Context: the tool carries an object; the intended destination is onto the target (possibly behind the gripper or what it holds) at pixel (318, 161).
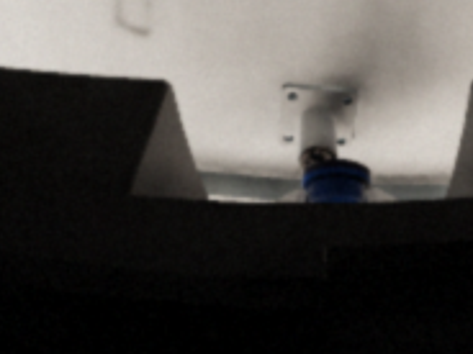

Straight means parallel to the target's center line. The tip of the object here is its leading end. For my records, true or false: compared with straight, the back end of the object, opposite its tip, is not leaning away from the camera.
False

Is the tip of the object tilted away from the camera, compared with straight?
No

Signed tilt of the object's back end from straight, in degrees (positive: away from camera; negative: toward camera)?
+23°

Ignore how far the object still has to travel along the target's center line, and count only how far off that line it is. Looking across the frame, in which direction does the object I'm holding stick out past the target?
To the right.

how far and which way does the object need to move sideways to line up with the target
3.7 mm left

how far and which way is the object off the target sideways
3.7 mm right
